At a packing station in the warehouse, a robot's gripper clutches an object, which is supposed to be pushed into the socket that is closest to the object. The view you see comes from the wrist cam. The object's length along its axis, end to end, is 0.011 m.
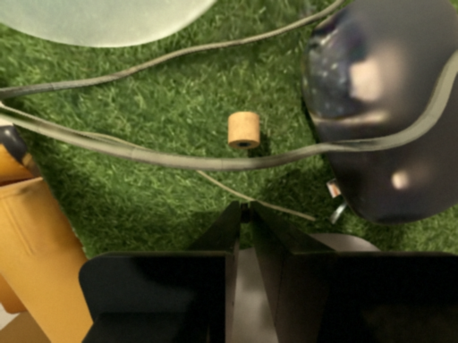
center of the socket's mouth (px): (243, 144)
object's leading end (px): (244, 202)
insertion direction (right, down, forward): [0.01, -0.99, 0.15]
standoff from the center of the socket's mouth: 35 mm
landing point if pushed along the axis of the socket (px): (244, 146)
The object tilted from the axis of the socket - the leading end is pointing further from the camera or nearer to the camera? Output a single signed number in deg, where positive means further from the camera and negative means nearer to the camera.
-15
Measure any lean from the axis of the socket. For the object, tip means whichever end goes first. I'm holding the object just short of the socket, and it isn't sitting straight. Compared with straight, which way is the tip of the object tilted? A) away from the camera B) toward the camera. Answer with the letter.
B
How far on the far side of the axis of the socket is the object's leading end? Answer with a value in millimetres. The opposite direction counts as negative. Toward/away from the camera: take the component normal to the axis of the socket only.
4
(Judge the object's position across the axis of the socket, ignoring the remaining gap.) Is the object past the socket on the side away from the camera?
Yes
